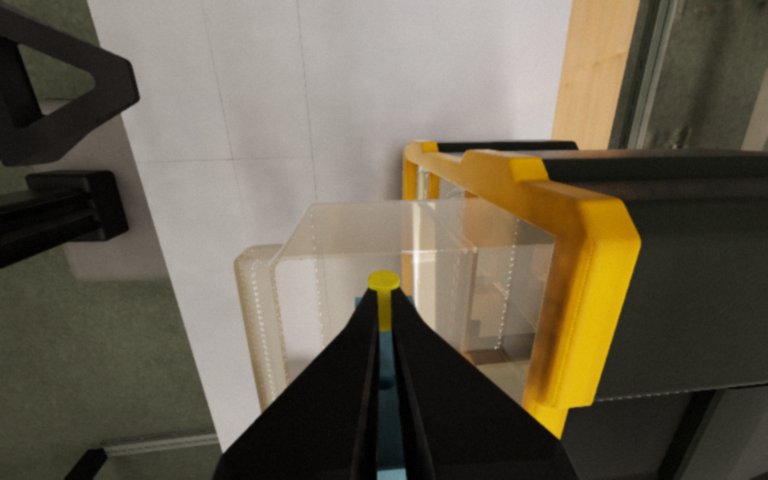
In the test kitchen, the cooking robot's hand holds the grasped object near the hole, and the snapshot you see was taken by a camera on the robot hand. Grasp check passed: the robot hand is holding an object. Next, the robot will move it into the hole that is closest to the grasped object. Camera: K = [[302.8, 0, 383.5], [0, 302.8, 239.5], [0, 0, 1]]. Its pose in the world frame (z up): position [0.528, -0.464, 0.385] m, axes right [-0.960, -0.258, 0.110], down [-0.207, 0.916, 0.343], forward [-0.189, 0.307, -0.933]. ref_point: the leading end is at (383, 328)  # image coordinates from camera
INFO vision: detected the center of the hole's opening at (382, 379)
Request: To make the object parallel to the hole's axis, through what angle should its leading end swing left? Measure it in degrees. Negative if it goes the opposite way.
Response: +1
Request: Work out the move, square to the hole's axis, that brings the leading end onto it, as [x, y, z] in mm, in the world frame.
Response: [0.0, 0.0, 0.5]
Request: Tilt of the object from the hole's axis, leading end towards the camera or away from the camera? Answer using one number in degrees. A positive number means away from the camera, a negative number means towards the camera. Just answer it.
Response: +8
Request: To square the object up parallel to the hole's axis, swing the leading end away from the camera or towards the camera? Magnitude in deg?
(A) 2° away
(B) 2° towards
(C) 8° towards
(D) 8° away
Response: C
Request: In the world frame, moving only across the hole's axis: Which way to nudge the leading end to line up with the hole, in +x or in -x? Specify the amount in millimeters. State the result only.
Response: 0.0 mm
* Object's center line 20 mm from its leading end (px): (383, 287)
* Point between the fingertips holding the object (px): (384, 297)
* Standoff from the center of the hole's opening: 25.6 mm
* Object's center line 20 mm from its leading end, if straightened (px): (384, 283)
